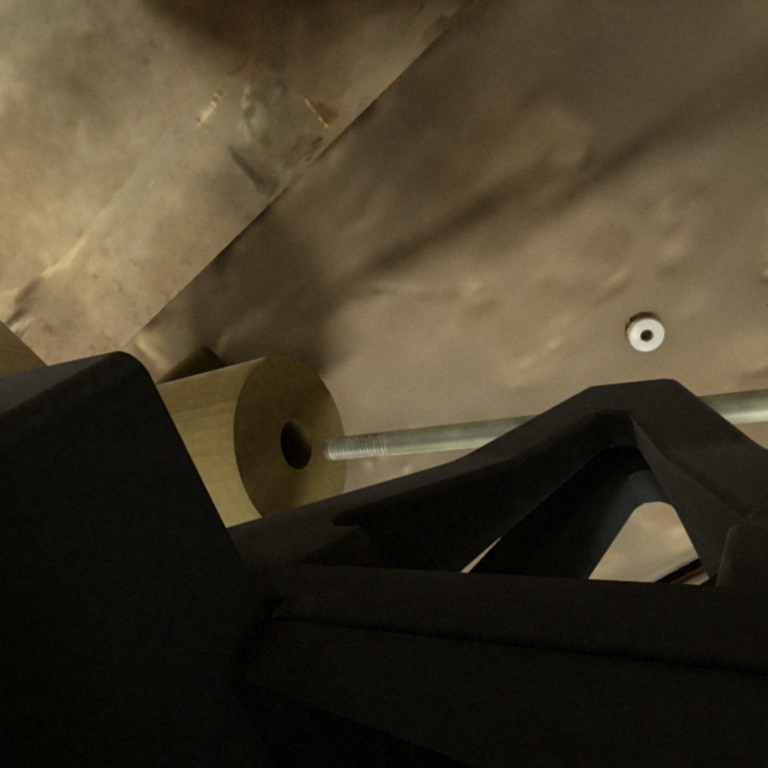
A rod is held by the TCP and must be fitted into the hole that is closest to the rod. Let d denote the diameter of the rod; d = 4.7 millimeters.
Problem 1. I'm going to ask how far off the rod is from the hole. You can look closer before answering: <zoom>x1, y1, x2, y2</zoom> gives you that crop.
<zoom>270, 370, 410, 510</zoom>
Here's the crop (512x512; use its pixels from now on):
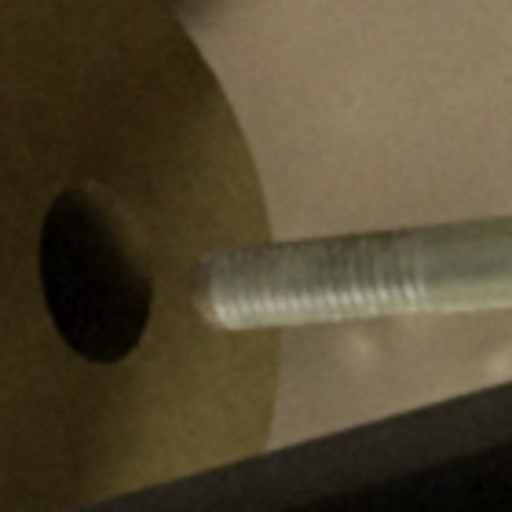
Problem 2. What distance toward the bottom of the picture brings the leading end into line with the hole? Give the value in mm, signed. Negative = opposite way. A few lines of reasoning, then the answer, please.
Leading end at (194, 292), hole at (97, 271)
Gap along the axis ≈ 3.9 mm
Pushed straight in, it lands at (138, 301)
Its miss has a component of 35.8 px toward the bottom of the picture
Scale that way ≈ 17.76 px/mm
Offset = 35.8 / 17.76 = 2.0 mm
Final answer: -2.0
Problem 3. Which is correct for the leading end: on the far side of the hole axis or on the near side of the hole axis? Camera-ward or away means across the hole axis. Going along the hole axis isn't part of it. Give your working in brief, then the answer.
Leading end at (194, 292), hole at (97, 271)
Gap along the axis ≈ 3.9 mm
Pushed straight in, it lands at (138, 301)
Its miss has a component of 36.0 px to the far side
Scale that way ≈ 10.65 px/mm
Offset = 36.0 / 10.65 = 3.4 mm
Final answer: far side
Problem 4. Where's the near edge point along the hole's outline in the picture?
(40, 280)
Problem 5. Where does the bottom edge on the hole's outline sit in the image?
(111, 363)
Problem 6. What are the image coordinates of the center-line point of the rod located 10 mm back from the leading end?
(345, 276)
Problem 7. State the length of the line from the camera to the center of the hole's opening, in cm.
13.5 cm
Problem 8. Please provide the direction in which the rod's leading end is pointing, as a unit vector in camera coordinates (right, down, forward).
[-0.86, 0.13, 0.49]
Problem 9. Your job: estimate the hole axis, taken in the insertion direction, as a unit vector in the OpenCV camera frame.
[-0.86, 0.18, 0.48]
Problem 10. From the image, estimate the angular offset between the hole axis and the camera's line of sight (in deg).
53°
